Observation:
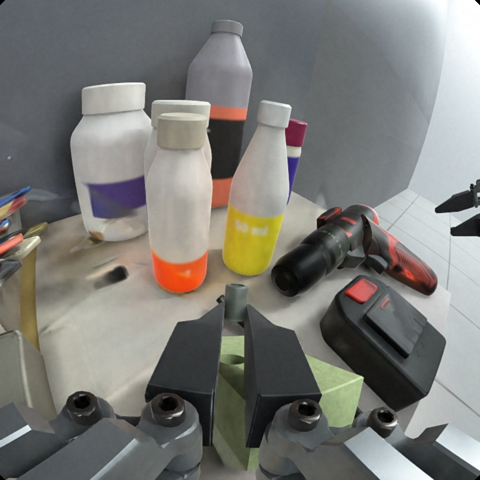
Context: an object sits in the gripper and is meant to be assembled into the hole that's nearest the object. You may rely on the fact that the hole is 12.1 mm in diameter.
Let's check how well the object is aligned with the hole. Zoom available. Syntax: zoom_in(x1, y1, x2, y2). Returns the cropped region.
zoom_in(150, 260, 270, 380)
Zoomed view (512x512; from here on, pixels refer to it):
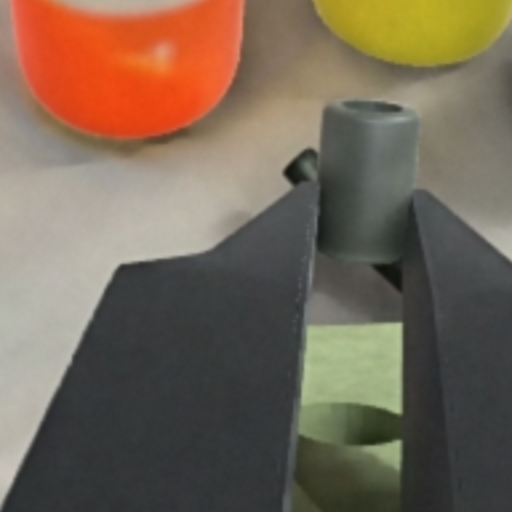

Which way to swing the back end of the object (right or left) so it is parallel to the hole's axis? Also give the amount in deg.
1° left

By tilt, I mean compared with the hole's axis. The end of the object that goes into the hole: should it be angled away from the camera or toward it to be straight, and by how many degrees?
Toward the camera, 9°

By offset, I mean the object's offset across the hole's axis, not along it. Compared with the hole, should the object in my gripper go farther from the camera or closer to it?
It should go closer to the camera.

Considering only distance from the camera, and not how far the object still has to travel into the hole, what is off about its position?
It is too far from the camera

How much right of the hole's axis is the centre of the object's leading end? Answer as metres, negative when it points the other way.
-0.0002
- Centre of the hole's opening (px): x=347, y=422
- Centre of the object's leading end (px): x=359, y=250
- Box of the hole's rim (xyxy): [284, 402, 411, 445]
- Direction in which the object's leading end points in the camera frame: [-0.09, 1.00, -0.01]
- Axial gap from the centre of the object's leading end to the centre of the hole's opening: 0.0165 m
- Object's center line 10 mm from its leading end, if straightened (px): x=367, y=151
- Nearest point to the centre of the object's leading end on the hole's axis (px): x=360, y=260
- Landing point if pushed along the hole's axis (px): x=347, y=405
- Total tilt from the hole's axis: 9°
